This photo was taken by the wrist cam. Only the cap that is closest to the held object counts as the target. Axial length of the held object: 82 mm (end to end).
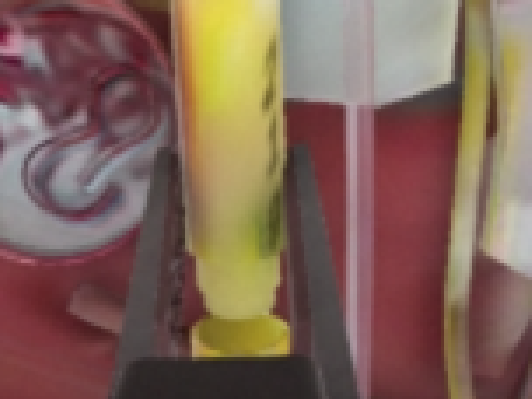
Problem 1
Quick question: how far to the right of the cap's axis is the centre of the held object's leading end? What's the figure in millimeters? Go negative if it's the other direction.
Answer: 0
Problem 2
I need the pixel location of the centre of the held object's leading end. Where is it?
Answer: (240, 302)
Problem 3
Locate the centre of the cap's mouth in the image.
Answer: (240, 331)
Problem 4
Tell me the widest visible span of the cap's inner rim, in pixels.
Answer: 85
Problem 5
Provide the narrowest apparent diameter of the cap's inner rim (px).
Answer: 40
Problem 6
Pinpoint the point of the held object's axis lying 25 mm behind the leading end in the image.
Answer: (235, 209)
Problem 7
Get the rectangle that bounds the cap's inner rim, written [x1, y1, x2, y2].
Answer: [198, 312, 282, 352]
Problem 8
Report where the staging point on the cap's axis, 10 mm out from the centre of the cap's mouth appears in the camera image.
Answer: (239, 295)
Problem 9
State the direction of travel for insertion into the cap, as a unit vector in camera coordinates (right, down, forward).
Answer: [0.03, 0.98, 0.17]
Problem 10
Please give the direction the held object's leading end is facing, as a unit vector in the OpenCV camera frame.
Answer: [0.06, 0.98, 0.19]
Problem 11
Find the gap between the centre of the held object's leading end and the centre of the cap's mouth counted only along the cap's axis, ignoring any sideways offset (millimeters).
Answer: 7
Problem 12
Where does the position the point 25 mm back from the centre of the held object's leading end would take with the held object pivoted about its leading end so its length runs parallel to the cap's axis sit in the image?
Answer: (237, 208)
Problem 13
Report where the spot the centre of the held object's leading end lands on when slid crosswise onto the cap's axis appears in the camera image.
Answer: (239, 305)
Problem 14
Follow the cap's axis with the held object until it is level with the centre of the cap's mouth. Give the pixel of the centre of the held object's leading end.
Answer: (240, 328)
